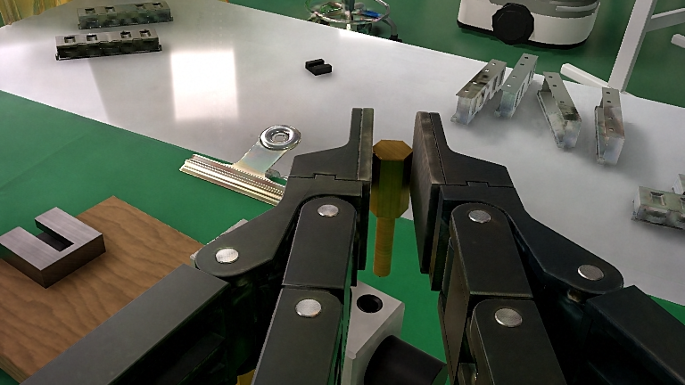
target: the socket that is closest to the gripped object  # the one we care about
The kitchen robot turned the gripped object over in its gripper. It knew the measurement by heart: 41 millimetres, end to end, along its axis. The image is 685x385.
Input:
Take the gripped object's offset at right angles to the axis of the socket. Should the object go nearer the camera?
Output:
No
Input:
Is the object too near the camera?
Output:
Yes
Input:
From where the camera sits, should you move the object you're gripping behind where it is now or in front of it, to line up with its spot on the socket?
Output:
Behind
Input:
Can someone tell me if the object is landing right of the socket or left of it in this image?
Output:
It's landing right of it.
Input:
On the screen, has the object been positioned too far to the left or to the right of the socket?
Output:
It has been positioned too far to the right.
